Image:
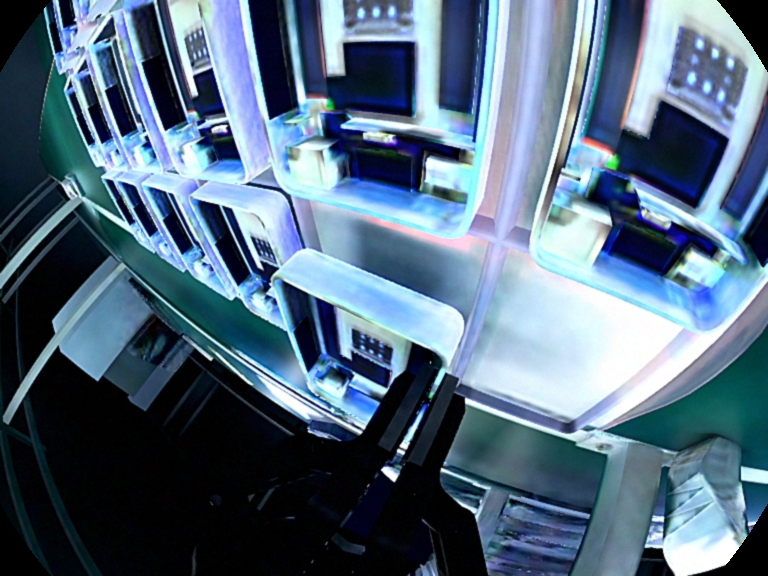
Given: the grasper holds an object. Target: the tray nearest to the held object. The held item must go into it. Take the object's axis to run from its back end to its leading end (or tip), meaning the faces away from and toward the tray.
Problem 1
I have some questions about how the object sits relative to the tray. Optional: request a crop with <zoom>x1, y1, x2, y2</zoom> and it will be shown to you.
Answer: <zoom>220, 110, 600, 490</zoom>
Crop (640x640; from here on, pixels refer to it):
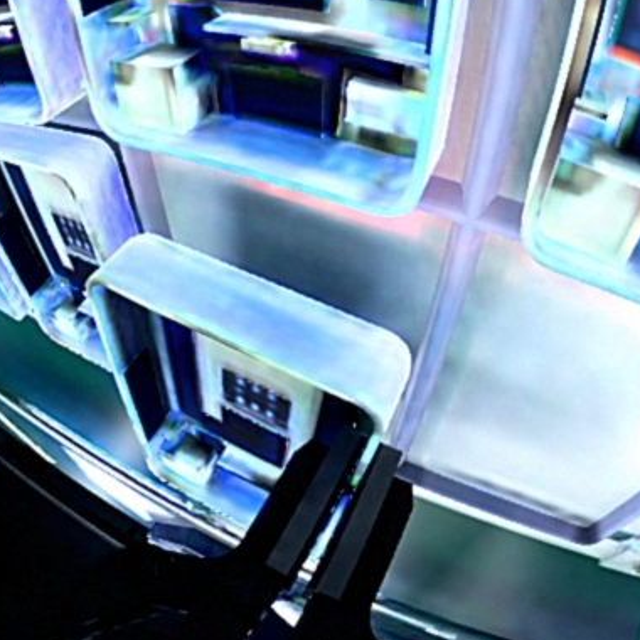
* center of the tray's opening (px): x=281, y=339
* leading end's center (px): x=258, y=407
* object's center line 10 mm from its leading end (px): x=241, y=434
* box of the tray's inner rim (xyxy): [123, 136, 461, 471]
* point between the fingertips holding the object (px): x=355, y=477
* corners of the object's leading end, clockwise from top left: x=136, y=222, x=419, y=338, x=336, y=516, x=180, y=437
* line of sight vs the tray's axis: 59 degrees
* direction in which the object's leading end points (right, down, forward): [0.46, -0.64, 0.61]

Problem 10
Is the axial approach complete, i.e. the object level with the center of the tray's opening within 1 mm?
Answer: no
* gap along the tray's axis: 19.5 mm
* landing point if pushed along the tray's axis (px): x=289, y=356

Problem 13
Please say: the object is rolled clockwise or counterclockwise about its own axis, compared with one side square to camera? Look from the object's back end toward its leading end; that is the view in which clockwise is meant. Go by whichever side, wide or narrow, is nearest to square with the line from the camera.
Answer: counterclockwise

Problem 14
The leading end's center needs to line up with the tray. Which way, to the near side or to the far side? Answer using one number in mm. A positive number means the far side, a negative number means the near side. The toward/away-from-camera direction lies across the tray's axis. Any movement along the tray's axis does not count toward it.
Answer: -5.5

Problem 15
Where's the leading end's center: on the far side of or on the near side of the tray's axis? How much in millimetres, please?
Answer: 5.5 mm to the far side

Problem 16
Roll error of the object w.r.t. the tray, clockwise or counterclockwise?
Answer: clockwise

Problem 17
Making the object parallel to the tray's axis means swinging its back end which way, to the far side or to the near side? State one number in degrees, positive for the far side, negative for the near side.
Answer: +4

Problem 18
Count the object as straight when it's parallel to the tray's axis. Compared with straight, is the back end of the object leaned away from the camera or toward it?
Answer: Toward the camera

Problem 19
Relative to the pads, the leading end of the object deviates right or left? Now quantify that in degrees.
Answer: 0 degrees
